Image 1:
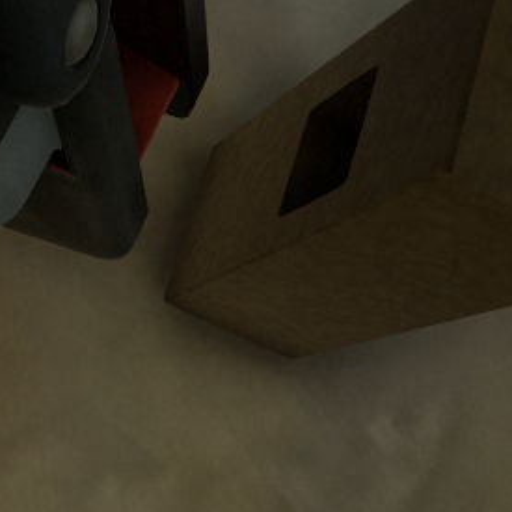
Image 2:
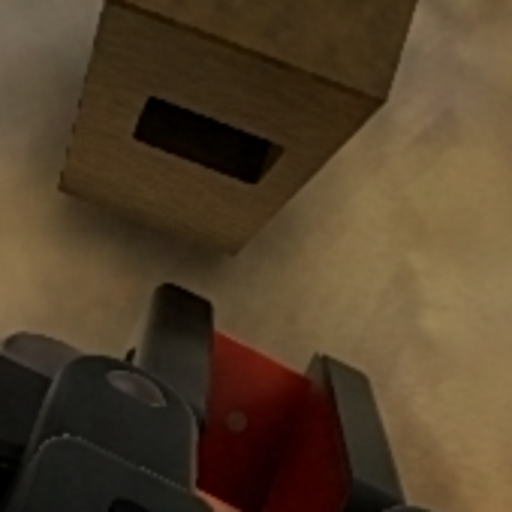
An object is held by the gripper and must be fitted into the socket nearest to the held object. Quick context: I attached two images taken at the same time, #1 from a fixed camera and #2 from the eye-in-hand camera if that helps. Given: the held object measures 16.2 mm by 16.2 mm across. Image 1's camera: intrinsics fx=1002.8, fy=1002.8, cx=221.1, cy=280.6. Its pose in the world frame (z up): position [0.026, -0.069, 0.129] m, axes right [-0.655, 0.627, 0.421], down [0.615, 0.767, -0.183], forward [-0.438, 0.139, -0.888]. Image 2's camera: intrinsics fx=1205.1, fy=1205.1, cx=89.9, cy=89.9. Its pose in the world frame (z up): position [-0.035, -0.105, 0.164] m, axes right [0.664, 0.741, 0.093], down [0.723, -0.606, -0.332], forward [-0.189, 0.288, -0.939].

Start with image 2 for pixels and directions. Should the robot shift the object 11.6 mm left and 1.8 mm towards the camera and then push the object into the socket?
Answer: Not yet. Tilt the object's rear end 4° right, pivoting on its leading end. Twist it 11° counterclockwise, as seen from its rear end. Then make that move, and push it straight in.
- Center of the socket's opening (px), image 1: (326,143)
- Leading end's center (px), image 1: (136,145)
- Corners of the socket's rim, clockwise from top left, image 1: (310,109), (381,61), (345,184), (275,220)
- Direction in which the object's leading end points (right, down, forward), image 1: [0.84, 0.46, 0.30]
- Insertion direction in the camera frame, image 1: [0.86, 0.40, 0.33]
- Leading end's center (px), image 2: (236,354)
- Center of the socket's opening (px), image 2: (204,142)
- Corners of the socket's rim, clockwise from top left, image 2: (148,94), (288,147), (255,186), (130,138)
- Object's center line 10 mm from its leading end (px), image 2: (203,436)
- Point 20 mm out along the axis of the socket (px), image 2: (149,295)
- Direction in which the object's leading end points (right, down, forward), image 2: [0.42, -0.85, 0.34]
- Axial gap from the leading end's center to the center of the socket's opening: 22.5 mm
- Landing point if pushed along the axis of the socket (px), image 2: (294,178)
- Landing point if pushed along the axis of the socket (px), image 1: (299,226)
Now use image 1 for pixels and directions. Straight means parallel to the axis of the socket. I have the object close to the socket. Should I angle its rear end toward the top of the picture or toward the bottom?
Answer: Bottom
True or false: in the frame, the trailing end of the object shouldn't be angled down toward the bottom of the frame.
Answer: False
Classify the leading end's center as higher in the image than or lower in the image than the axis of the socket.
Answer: Lower
